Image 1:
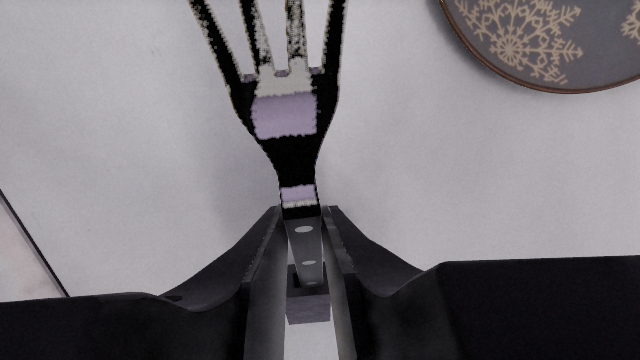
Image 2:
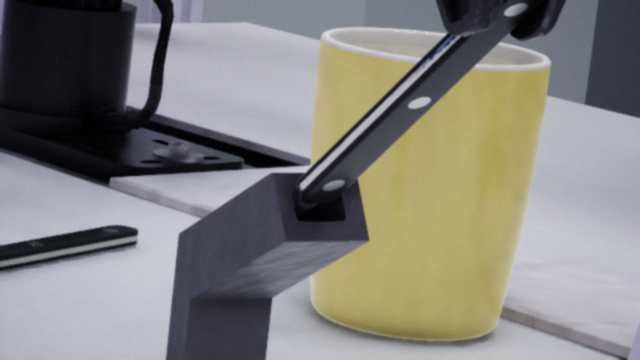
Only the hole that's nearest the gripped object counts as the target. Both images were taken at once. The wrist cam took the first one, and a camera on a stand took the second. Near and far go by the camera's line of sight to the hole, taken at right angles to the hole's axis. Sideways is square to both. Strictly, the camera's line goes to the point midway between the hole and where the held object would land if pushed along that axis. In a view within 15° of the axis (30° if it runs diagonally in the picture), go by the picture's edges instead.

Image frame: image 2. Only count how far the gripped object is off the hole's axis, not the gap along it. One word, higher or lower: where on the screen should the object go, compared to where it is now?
lower

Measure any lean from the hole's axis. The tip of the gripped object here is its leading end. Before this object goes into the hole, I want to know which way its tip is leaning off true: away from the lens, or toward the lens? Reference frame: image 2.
Toward the lens

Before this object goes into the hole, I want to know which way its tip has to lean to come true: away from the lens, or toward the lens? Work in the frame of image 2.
Away from the lens

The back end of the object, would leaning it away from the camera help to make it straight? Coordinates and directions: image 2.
No

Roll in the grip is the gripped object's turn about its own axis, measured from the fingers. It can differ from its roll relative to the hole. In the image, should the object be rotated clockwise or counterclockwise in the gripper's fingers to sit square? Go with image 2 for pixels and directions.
clockwise

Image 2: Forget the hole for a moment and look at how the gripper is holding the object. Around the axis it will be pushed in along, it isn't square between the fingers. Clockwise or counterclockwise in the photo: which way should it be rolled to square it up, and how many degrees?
clockwise, 3 degrees

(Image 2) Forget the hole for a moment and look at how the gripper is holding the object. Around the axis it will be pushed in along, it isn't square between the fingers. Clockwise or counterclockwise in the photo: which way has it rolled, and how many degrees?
counterclockwise, 3 degrees

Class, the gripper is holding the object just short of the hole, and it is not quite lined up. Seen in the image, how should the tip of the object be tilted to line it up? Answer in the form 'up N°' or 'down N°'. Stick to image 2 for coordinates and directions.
up 8°

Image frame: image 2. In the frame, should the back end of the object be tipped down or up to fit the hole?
down

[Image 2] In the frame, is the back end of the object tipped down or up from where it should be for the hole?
up

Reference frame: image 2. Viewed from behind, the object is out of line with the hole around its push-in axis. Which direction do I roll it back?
Clockwise

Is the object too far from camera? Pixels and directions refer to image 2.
No

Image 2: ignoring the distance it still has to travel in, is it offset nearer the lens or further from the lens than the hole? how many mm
nearer the lens, 1.6 mm
